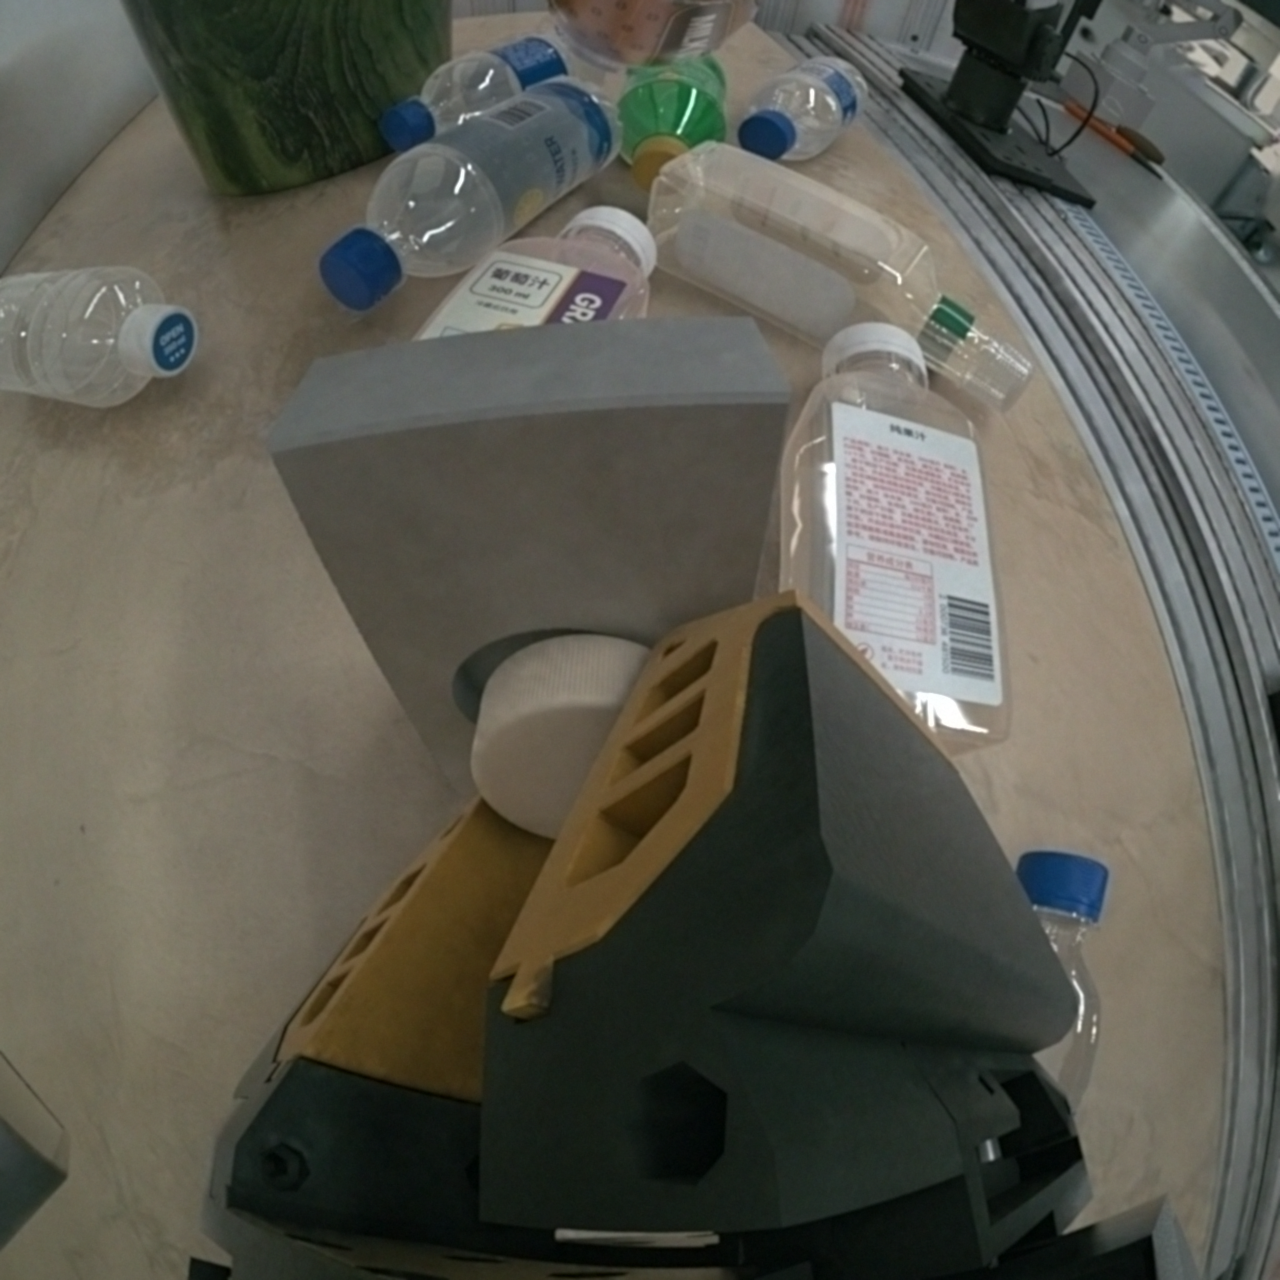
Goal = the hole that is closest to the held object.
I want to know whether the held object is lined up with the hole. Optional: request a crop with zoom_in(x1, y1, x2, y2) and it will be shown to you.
zoom_in(210, 420, 750, 960)
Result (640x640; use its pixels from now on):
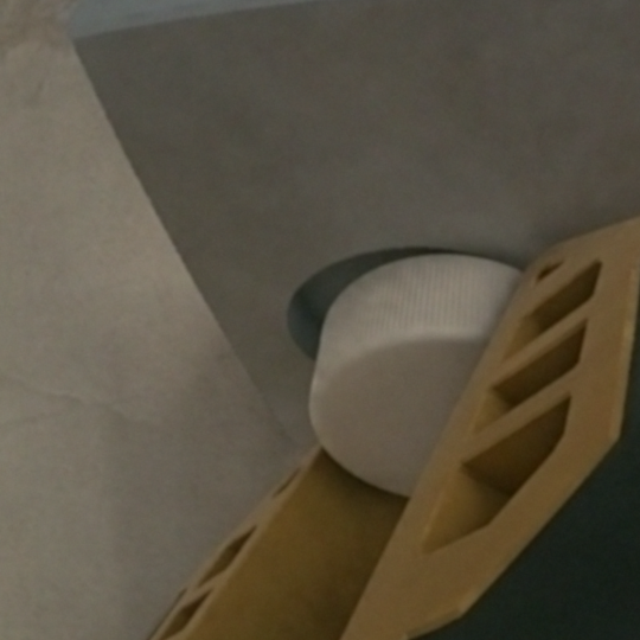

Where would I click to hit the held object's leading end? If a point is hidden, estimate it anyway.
(450, 354)

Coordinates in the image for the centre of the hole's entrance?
(415, 326)

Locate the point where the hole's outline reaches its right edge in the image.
(543, 322)

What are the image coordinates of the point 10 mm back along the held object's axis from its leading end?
(447, 409)

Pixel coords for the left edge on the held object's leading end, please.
(323, 349)

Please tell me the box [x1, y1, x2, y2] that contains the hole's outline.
[286, 247, 543, 386]

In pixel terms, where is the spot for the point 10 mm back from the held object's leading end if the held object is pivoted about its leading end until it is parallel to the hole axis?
(454, 419)

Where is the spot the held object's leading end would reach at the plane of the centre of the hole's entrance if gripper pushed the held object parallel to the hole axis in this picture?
(449, 327)

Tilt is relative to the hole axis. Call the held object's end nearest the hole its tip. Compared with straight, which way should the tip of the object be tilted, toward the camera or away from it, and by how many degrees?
Toward the camera, 13.4°

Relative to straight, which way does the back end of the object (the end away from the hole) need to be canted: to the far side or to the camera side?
Far side

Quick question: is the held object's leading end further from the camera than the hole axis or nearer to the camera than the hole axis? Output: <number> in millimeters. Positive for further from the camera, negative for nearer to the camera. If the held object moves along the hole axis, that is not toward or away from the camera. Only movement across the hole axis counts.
0.5

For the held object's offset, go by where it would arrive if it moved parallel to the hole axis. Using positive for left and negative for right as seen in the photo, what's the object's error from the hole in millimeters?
-4.8 mm
